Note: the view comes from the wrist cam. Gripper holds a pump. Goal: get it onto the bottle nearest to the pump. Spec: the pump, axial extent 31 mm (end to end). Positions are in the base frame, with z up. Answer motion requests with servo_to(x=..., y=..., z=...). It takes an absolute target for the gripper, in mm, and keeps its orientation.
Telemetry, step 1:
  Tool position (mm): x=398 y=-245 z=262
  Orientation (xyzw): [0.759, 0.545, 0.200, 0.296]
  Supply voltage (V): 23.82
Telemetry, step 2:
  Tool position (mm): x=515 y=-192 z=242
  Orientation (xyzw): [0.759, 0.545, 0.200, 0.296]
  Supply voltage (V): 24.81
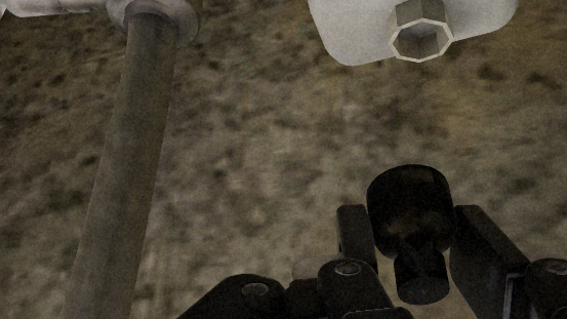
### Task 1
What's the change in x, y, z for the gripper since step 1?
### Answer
x=117 y=53 z=-20
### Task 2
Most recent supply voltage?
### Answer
24.81 V
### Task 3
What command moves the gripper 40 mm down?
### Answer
servo_to(x=515, y=-192, z=202)
